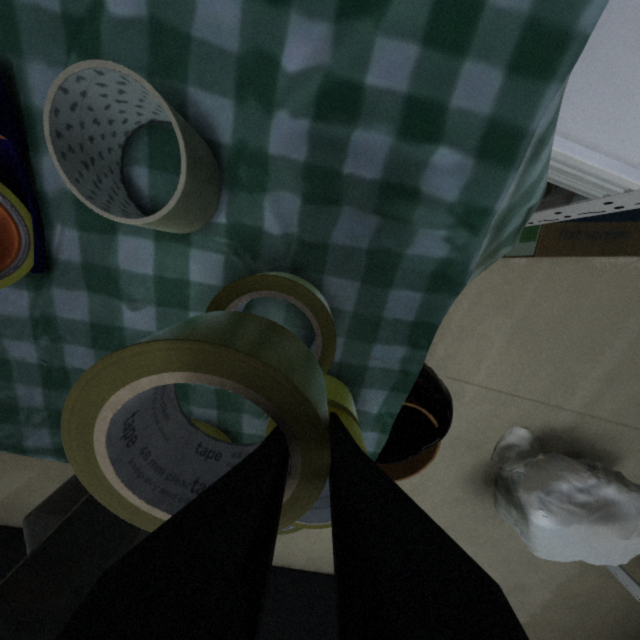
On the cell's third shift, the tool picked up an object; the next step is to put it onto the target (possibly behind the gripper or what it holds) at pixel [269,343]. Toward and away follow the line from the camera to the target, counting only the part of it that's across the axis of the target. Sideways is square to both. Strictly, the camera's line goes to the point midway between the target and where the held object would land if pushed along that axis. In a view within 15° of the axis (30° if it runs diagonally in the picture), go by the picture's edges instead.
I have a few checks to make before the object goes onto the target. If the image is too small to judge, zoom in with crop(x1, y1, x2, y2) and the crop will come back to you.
crop(70, 150, 420, 500)
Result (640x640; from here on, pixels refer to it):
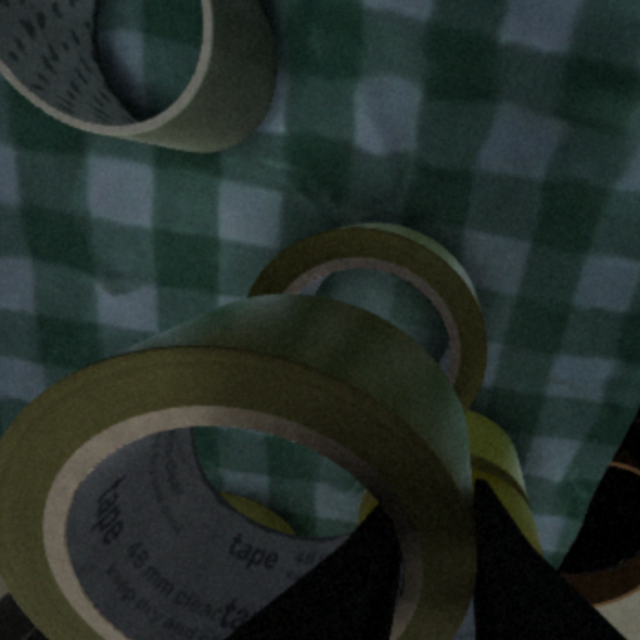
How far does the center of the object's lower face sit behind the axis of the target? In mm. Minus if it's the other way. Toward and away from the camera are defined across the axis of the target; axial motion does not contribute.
19
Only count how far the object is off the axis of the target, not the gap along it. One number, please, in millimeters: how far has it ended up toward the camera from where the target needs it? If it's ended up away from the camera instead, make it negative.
-19 mm
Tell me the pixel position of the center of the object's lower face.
[309, 448]
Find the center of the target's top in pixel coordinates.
[364, 353]
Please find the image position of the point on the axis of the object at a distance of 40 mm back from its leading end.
[246, 555]
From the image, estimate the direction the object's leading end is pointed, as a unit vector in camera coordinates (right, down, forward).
[-0.01, -0.28, 0.96]
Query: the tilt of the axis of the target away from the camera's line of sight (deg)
26°
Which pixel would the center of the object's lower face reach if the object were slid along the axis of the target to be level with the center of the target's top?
[346, 385]
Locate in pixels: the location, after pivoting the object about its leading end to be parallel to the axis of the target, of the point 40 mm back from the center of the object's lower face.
[245, 555]
